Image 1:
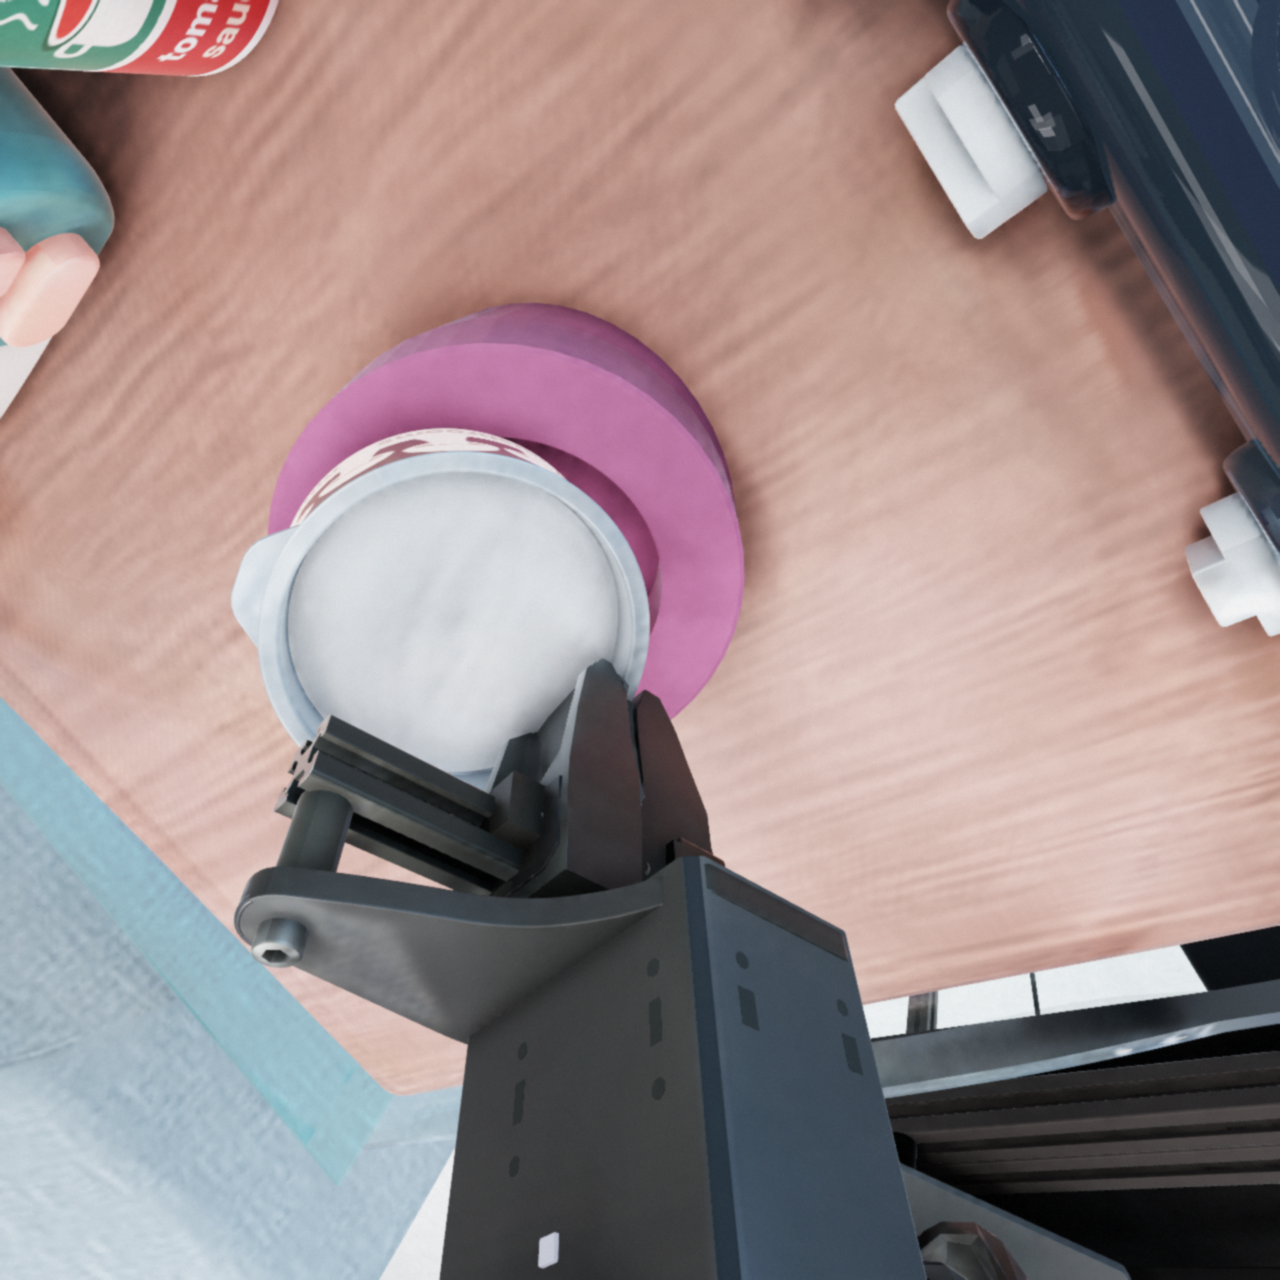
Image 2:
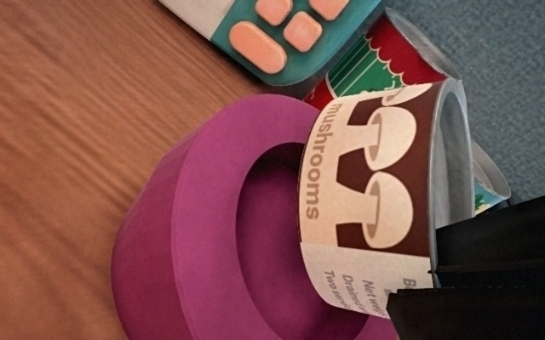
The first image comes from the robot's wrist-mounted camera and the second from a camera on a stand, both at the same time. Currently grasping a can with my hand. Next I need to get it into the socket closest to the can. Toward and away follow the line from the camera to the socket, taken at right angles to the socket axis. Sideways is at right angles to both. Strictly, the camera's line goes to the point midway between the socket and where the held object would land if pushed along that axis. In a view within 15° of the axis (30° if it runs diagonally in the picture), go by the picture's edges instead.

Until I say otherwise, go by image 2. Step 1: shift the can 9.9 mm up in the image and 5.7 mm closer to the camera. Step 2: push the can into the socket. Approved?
Not yet. That move goes the wrong way. Swing the can's tail end 15° up in the image and 10° closer to the camera, pivoting on its leading end. Shift the can 9.9 mm down in the image and 5.7 mm closer to the camera. Then slide it straight in.
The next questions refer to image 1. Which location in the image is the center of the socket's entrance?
(508, 586)
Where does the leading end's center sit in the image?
(450, 589)
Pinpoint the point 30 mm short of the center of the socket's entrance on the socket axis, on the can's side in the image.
(488, 659)
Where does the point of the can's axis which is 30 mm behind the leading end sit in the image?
(462, 640)
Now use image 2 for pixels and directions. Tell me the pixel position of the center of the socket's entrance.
(318, 239)
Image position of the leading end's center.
(349, 199)
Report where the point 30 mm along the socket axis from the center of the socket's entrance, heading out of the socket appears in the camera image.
(401, 222)
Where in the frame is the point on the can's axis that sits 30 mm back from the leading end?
(451, 202)
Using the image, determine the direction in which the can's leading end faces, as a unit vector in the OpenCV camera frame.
[-0.81, 0.03, 0.59]
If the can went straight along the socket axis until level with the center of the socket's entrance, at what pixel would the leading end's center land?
(321, 207)
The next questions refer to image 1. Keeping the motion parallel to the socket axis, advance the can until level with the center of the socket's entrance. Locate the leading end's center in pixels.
(460, 563)
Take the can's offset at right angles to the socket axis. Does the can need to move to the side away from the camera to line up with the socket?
Yes
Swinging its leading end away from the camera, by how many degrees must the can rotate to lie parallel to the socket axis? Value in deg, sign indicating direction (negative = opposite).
-15
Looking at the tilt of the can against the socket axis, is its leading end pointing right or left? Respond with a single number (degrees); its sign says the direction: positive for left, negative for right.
+11
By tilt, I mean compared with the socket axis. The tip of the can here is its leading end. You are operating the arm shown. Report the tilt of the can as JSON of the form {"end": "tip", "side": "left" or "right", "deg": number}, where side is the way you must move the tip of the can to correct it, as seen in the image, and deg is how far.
{"end": "tip", "side": "right", "deg": 11}
